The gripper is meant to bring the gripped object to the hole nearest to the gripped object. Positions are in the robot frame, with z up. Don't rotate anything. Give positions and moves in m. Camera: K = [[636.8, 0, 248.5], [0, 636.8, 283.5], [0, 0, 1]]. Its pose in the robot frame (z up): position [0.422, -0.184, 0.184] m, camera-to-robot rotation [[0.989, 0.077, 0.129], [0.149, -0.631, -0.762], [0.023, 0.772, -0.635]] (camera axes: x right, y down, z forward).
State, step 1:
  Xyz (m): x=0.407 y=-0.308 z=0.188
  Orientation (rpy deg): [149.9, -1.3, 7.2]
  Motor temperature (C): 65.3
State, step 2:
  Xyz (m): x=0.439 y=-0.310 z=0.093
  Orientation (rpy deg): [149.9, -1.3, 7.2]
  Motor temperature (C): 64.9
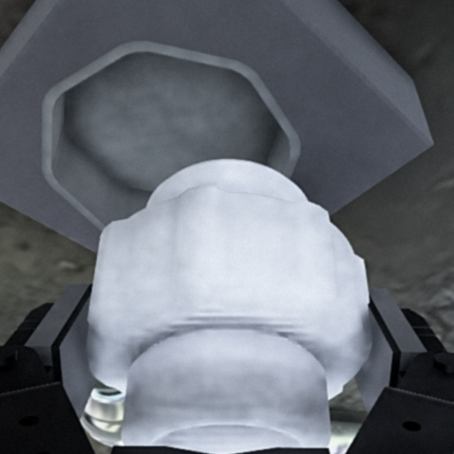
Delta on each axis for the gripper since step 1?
x=0.032 y=-0.002 z=-0.095

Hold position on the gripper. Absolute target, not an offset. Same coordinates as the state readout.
x=0.439 y=-0.310 z=0.093
